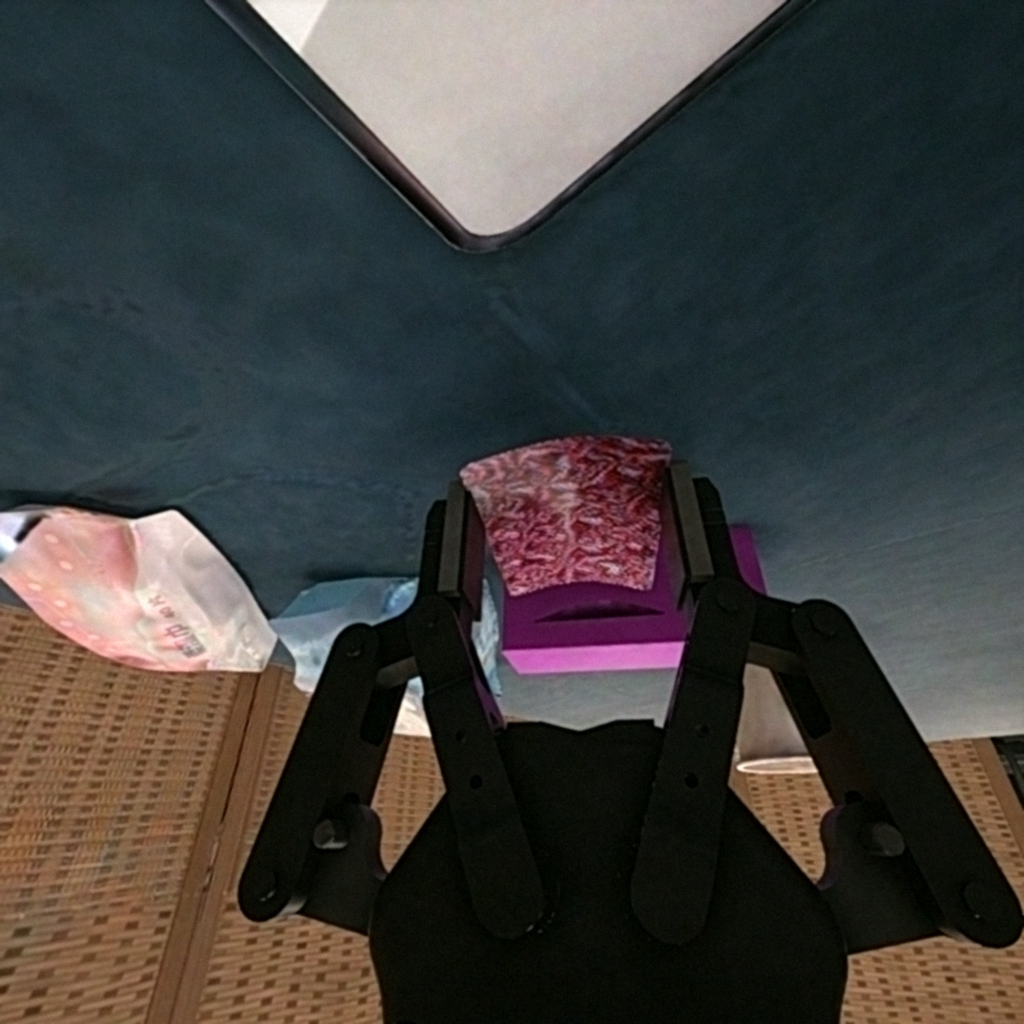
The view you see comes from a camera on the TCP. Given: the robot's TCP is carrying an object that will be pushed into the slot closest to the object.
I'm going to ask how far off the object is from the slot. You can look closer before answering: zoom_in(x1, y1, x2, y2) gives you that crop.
zoom_in(430, 360, 730, 660)
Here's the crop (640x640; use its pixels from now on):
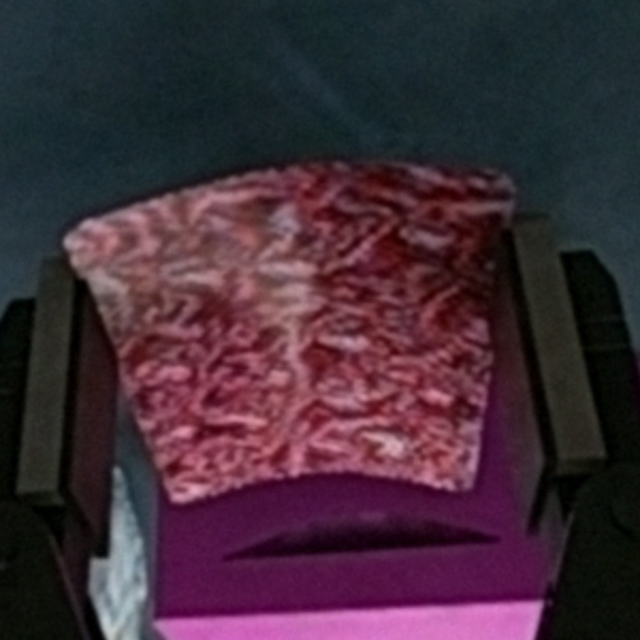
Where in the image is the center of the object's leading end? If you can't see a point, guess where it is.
(319, 484)
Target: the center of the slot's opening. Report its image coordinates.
(356, 532)
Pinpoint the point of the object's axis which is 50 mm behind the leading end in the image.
(301, 346)
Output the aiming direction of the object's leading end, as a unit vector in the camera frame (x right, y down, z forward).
[0.16, 0.54, 0.82]
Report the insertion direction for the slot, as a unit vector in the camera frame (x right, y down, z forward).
[0.23, 0.53, 0.82]
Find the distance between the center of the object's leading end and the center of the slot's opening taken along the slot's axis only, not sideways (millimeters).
30.9 mm
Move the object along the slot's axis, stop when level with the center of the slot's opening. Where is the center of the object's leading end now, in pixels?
(337, 543)
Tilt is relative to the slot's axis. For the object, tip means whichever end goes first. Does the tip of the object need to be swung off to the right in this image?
Yes.
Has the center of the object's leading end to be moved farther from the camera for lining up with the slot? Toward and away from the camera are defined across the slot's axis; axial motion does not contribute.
Yes
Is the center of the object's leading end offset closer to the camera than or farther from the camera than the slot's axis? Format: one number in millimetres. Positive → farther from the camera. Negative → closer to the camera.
-1.4
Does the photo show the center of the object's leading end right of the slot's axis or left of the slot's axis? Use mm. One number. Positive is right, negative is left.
-4.7
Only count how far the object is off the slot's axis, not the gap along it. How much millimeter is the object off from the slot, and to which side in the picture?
4.7 mm to the left
